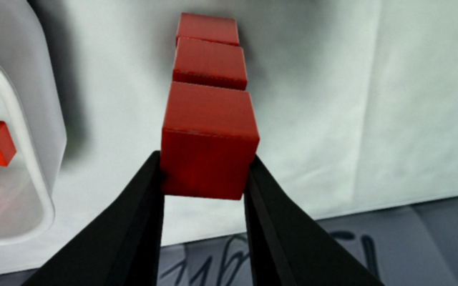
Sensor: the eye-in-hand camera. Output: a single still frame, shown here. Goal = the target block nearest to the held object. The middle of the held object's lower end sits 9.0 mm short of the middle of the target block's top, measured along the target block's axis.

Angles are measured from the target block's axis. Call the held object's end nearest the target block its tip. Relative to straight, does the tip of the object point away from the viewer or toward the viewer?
away
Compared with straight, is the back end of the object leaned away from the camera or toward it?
Toward the camera
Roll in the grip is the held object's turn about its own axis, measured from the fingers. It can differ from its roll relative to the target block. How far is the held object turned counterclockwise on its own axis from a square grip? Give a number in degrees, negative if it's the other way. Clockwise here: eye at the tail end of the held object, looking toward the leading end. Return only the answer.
-8
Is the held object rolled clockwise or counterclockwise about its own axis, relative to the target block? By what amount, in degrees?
1 deg counterclockwise
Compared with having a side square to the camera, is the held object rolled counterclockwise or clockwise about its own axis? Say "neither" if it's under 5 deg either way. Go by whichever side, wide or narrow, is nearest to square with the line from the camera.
clockwise
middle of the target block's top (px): (205,105)
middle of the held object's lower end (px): (205,118)
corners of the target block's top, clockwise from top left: (172,68), (248,81), (232,135), (167,127)
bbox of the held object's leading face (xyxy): [166, 80, 250, 150]
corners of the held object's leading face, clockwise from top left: (170,80), (250,90), (235,150), (166,143)
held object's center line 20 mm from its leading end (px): (206,148)
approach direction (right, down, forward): [-0.04, -0.69, 0.72]
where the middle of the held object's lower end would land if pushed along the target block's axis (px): (206,105)
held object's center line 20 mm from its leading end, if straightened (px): (205,152)
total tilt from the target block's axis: 5 deg
